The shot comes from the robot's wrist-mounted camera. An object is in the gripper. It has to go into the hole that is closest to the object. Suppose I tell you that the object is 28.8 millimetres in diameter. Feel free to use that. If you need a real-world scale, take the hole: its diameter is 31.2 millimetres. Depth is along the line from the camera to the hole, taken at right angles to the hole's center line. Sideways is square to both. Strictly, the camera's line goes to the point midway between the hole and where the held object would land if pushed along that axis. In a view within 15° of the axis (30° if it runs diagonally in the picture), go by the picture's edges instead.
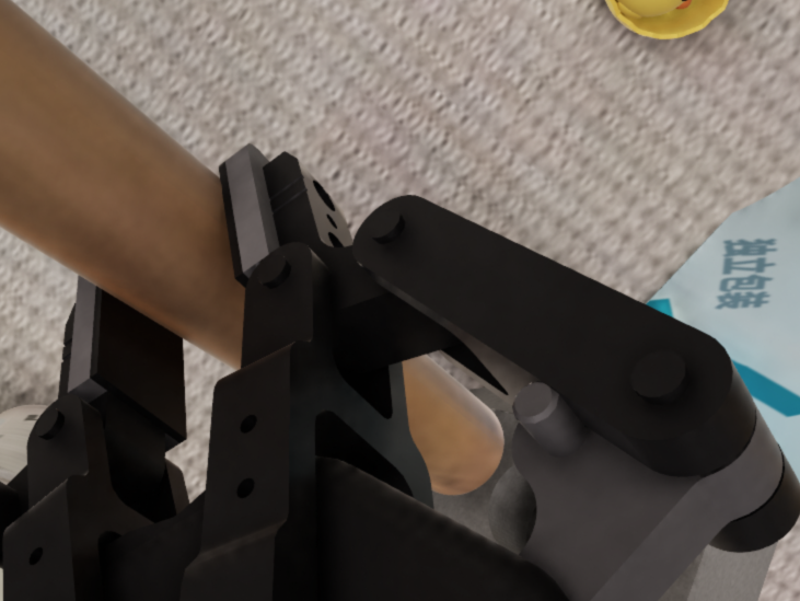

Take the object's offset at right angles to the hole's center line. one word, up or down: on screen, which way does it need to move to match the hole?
down
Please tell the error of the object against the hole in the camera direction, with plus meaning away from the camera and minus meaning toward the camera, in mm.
+18.0 mm
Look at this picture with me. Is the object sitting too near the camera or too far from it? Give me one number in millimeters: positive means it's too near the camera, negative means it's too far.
-18.0 mm
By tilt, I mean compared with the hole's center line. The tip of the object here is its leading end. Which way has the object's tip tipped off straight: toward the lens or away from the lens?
Away from the lens, by 10.2°.
